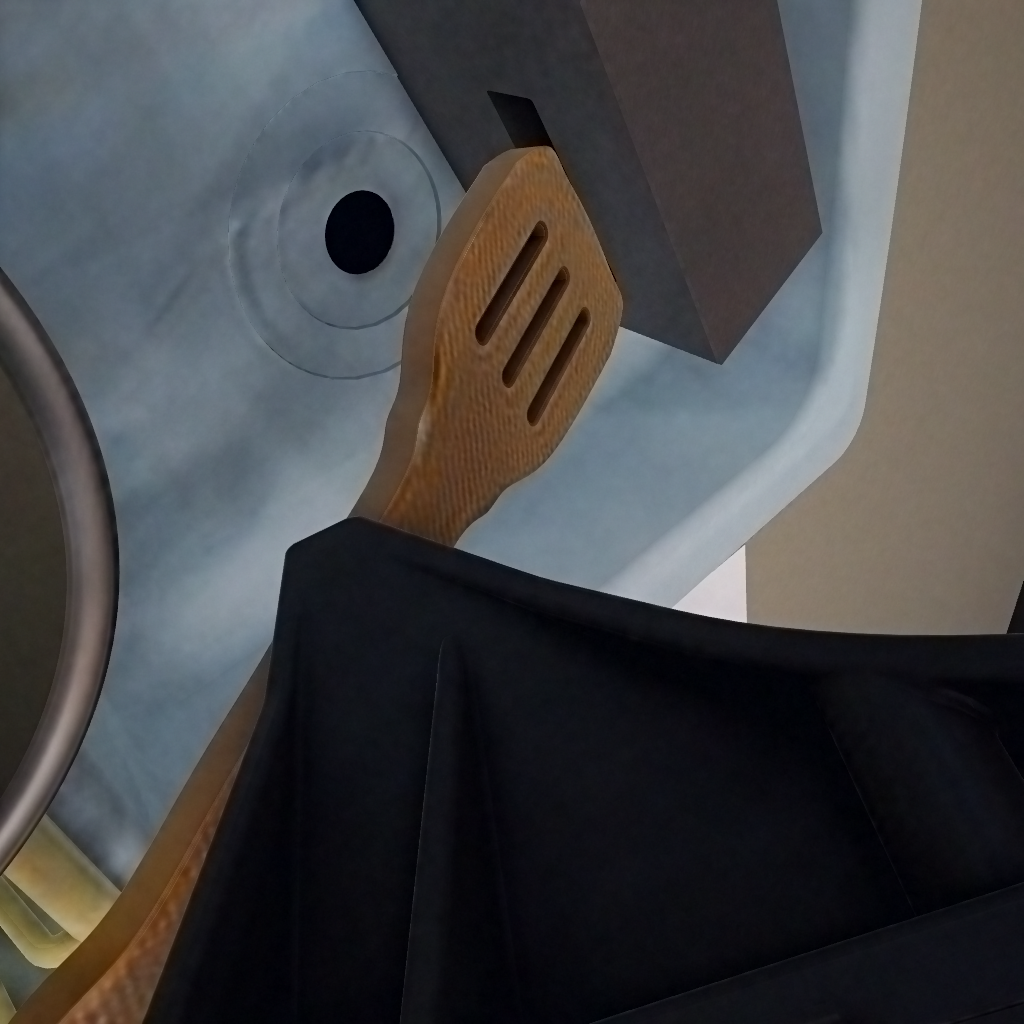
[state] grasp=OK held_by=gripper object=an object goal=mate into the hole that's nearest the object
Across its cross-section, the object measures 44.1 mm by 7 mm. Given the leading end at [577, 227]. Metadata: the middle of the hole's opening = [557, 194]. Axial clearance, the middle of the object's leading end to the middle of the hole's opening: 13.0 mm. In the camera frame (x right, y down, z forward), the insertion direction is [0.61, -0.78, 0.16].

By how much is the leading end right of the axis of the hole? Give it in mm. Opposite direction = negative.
+7.0
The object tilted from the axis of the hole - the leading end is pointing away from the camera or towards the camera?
away
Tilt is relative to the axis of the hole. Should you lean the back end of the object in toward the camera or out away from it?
away
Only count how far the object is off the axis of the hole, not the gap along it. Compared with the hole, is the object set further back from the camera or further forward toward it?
Further forward
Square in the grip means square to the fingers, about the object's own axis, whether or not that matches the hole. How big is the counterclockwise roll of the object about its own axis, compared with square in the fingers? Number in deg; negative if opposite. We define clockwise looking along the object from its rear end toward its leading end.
-1
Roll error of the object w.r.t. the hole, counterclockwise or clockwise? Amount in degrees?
counterclockwise, 4°
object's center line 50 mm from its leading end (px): [453, 446]
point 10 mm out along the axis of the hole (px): [527, 229]
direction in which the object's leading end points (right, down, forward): [0.42, -0.82, 0.39]
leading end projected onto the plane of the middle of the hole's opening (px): [619, 175]
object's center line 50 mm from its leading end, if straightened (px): [403, 439]
